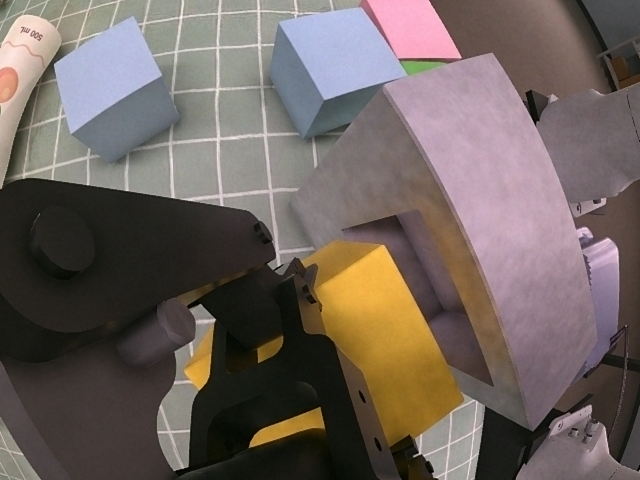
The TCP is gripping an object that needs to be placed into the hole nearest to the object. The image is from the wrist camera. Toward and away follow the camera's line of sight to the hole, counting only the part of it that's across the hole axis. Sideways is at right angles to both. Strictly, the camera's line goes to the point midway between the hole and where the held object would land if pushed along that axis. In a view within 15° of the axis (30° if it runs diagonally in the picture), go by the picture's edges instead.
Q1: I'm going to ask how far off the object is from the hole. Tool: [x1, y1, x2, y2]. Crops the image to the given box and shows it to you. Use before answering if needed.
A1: [270, 40, 640, 410]
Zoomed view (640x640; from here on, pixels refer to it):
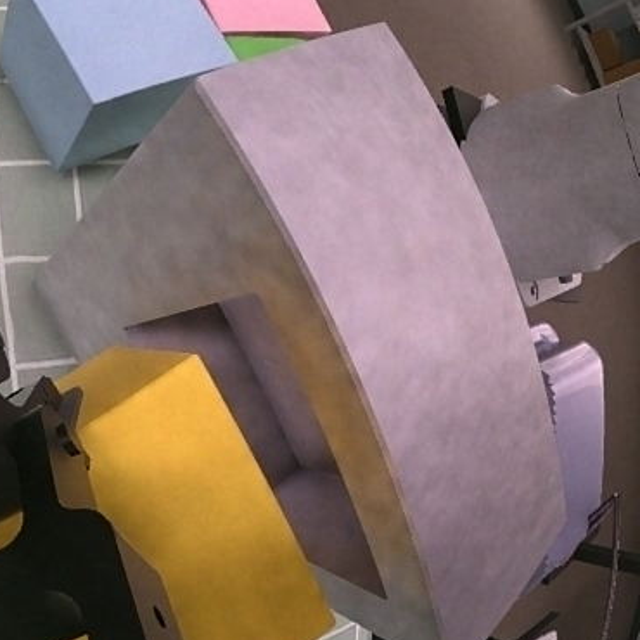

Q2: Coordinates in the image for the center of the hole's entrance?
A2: [240, 445]

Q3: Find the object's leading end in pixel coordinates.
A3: [214, 468]

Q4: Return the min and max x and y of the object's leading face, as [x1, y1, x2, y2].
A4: [113, 344, 341, 626]

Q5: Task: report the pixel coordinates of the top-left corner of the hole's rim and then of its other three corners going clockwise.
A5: [123, 327], [256, 291], [392, 602], [231, 522]

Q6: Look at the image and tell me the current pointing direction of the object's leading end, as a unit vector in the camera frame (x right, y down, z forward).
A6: [0.84, -0.53, 0.12]

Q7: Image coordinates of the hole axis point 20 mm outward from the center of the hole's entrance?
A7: [175, 493]

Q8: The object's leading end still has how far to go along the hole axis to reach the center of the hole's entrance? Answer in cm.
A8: 0.7 cm

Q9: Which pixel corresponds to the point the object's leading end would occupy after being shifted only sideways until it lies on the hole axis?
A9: [219, 461]

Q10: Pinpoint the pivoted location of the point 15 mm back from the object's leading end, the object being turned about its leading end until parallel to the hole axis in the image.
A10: [166, 503]

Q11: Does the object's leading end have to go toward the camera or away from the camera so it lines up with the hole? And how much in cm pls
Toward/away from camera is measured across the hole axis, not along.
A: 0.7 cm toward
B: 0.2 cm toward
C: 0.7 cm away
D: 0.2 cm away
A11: A

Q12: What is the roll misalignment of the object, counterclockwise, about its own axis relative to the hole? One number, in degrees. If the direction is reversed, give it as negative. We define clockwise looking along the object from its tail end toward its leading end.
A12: -0.8

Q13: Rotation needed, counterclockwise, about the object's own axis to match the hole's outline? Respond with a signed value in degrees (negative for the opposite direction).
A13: 0.8

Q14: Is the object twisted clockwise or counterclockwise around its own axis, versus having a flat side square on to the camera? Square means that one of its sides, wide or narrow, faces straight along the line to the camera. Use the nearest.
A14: Clockwise

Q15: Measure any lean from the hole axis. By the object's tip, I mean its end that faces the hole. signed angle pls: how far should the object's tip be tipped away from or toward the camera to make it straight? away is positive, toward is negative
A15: +6.2°

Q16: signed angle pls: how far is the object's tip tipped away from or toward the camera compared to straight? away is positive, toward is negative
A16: -6.2°

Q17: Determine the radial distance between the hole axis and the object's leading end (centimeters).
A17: 0.7
